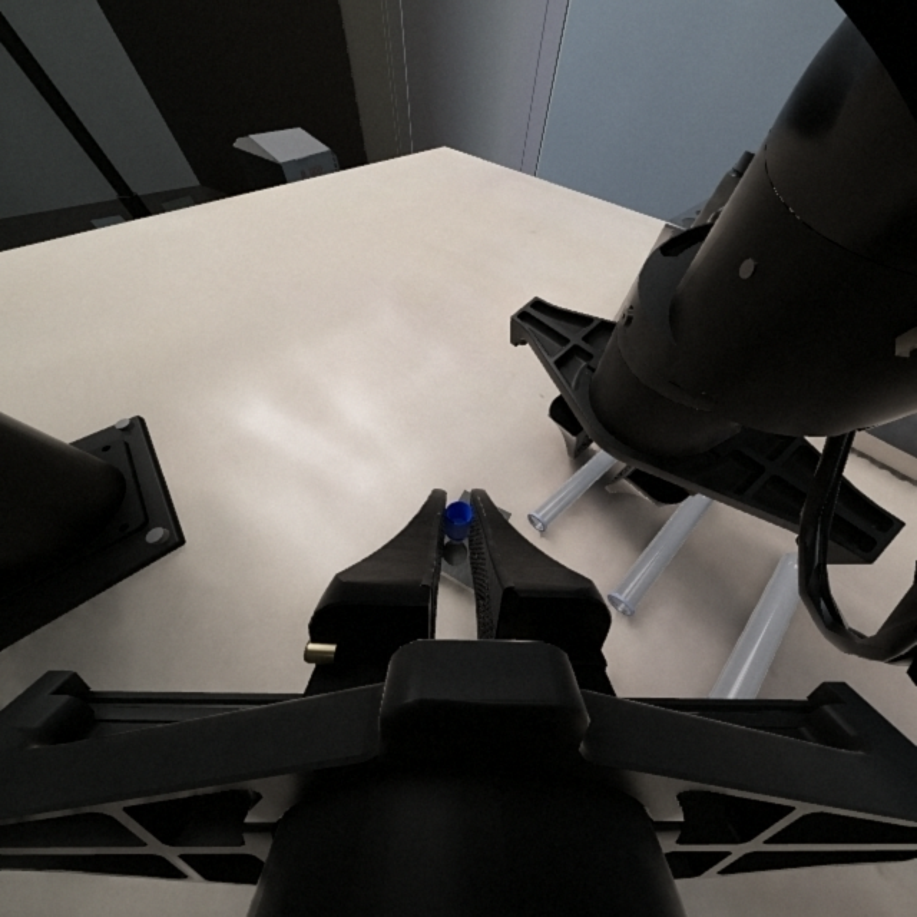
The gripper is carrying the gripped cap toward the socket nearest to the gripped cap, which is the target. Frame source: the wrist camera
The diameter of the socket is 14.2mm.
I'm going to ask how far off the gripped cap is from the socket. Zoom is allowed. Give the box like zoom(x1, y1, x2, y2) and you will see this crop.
zoom(390, 470, 540, 620)
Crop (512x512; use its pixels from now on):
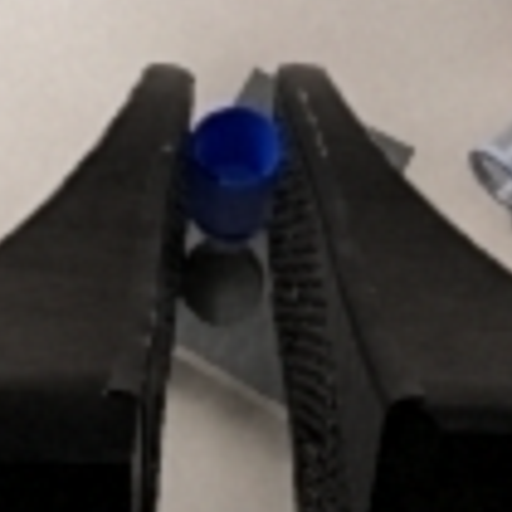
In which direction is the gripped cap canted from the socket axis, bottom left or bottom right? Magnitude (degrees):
Left, 1°
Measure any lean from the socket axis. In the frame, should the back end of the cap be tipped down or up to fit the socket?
down
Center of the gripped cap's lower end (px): (230, 213)
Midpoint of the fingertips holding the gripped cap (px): (234, 128)
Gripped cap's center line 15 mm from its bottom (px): (236, 149)
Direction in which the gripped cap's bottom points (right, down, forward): [-0.05, 0.71, 0.71]
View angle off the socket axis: 12°
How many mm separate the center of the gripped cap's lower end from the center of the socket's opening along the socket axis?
Unclear when looking along the axis: about 24 to 42 mm. A look from the side would help.
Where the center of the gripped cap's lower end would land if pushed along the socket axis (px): (224, 270)
